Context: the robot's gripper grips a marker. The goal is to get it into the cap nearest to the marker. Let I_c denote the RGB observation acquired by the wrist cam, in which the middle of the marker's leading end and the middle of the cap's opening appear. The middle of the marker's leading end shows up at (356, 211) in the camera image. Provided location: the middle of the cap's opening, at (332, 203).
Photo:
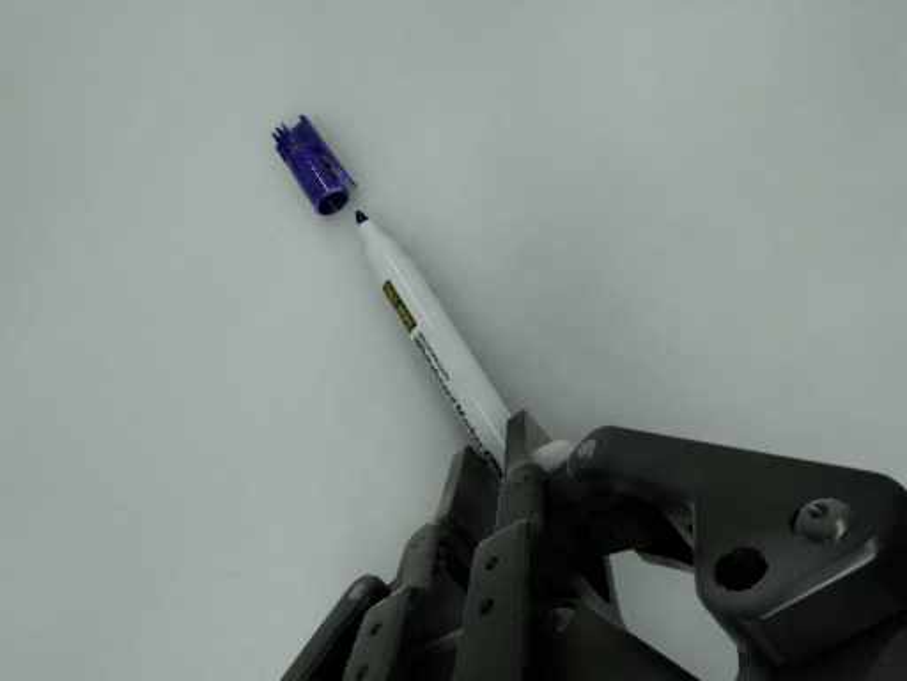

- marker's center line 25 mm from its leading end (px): (388, 261)
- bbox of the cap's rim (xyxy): [317, 191, 347, 214]
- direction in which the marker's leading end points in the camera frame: [-0.52, -0.81, 0.26]
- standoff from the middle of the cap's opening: 12.5 mm
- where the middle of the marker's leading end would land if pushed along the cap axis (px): (340, 187)
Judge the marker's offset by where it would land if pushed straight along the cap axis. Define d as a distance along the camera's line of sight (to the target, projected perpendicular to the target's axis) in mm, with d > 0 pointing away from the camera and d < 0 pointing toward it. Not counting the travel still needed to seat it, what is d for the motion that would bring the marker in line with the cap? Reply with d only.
6.4
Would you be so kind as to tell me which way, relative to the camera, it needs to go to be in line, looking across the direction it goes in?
Away from the camera
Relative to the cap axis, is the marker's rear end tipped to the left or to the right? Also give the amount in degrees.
1° left
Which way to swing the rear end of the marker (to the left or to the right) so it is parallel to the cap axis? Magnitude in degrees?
1° right
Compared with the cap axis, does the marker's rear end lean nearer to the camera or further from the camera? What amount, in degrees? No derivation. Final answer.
3° nearer
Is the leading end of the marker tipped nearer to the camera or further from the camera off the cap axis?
further
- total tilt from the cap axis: 4°
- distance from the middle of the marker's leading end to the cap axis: 8.8 mm
